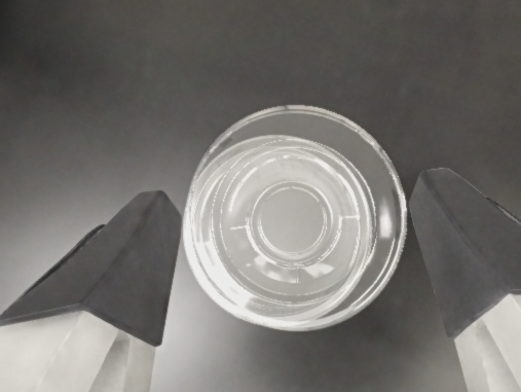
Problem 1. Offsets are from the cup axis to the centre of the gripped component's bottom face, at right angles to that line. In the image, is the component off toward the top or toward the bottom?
Top

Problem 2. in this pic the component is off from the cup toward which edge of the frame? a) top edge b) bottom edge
a

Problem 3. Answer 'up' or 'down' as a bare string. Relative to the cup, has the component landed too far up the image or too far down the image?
up

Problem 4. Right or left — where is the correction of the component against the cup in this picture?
Left

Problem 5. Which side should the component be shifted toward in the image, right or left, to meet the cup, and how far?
Left, 5.1 mm

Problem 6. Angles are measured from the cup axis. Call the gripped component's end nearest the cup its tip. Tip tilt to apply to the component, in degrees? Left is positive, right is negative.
-3°
